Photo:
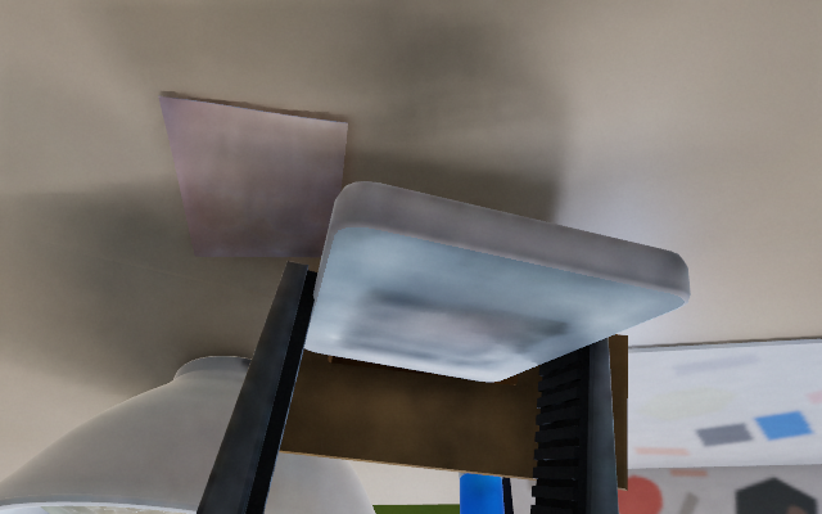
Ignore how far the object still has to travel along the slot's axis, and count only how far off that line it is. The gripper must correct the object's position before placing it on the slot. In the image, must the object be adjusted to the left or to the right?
To the right

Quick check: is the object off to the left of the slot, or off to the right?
It's off to the left.

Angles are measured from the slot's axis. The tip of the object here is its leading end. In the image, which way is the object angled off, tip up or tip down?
Tip down

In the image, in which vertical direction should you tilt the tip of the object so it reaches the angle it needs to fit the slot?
Up

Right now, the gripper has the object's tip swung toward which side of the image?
Left

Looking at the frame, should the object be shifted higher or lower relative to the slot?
Lower

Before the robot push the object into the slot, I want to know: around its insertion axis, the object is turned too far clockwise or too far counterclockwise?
Too far clockwise

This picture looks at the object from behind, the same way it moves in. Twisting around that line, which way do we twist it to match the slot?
Counterclockwise.
